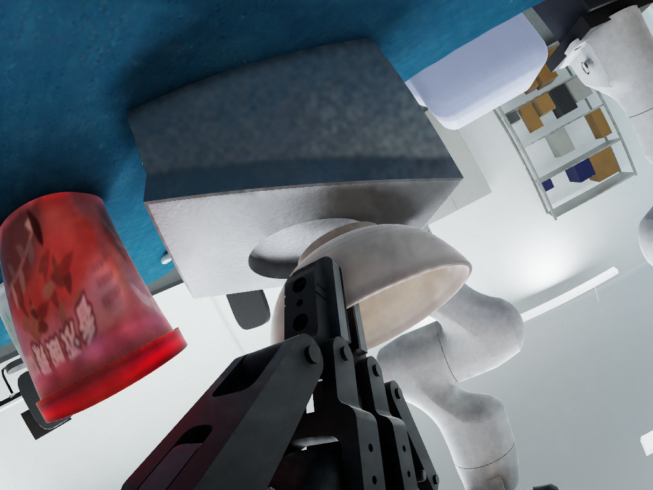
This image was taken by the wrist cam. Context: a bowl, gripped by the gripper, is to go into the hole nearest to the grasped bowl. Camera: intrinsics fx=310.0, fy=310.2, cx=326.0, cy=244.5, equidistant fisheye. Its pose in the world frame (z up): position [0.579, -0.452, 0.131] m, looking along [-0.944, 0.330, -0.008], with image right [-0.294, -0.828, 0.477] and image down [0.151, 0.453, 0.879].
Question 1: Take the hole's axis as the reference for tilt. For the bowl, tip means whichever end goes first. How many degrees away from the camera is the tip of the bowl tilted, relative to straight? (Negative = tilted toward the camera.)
5°
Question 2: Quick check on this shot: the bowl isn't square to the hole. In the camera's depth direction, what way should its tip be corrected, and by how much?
Toward the camera, 5°
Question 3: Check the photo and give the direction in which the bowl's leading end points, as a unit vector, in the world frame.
[-0.47, 0.13, -0.87]
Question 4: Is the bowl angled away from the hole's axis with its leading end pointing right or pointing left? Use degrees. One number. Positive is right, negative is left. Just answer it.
-9
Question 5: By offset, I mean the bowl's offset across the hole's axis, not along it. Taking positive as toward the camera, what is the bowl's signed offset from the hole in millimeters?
+5 mm
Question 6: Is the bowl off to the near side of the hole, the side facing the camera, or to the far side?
near
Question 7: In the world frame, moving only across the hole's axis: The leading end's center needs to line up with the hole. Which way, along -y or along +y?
+y
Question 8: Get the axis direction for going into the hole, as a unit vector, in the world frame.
[-0.47, -0.05, -0.88]
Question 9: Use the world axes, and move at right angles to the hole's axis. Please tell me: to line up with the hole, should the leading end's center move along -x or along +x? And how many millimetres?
2 mm +x
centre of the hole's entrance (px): (310, 252)
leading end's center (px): (340, 251)
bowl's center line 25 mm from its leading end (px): (357, 285)
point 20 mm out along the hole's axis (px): (317, 281)
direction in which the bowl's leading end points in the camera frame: [-0.38, -0.78, 0.50]
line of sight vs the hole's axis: 65°
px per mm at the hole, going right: 1.6
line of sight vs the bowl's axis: 63°
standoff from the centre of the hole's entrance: 7 mm
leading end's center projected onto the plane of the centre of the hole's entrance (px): (337, 241)
